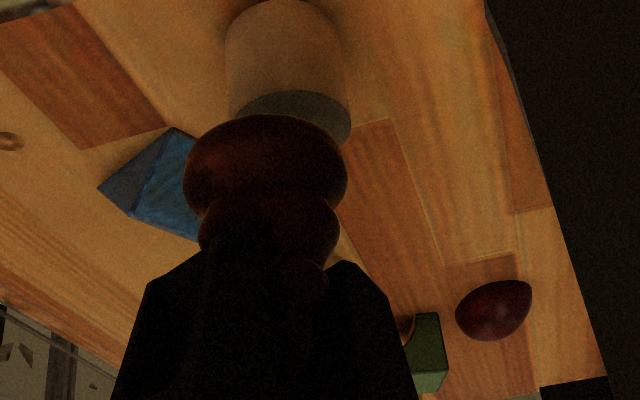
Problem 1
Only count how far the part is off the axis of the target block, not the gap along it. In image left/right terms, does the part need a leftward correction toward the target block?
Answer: No
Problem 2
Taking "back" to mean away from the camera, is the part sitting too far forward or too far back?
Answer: too far forward
